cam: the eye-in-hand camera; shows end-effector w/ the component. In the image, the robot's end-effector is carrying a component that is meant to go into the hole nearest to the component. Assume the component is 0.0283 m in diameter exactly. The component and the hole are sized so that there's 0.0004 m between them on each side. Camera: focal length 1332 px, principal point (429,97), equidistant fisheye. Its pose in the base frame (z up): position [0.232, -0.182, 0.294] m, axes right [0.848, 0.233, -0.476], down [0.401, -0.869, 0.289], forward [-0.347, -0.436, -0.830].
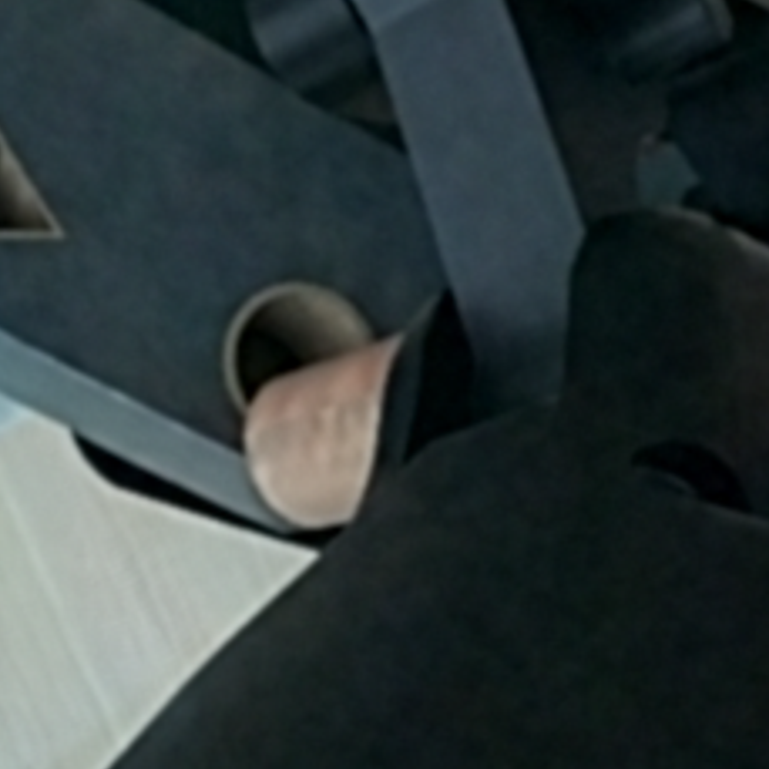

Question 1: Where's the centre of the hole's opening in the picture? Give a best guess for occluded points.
(303,364)
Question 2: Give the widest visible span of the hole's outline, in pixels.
148 px
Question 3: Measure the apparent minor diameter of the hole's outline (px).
134 px
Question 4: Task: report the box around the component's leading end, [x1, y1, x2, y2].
[240, 376, 360, 527]
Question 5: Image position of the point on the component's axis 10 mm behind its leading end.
(339,440)
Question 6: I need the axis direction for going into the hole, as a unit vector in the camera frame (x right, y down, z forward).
[-0.45, 0.35, 0.82]
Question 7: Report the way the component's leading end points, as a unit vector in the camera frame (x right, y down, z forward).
[-0.71, 0.37, 0.59]
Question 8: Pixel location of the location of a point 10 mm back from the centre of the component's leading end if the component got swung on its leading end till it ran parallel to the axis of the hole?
(323,444)
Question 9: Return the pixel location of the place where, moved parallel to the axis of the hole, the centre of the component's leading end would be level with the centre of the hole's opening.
(273,460)
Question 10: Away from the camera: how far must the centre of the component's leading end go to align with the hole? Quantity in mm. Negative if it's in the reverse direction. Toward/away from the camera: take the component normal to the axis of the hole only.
13.5
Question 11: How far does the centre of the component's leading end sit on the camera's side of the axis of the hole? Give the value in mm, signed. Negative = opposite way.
13.5
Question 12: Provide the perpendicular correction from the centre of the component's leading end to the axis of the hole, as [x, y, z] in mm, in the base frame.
[-6.0, 11.5, -15.6]
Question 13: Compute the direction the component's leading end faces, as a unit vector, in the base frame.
[-0.66, -0.75, -0.05]
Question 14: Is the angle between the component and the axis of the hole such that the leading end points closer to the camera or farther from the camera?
Closer
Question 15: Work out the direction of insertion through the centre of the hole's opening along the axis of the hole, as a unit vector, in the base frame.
[-0.52, -0.77, -0.37]
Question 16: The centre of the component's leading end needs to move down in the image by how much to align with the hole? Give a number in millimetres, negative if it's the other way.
-15.2
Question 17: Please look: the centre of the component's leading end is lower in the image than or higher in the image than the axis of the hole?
Lower
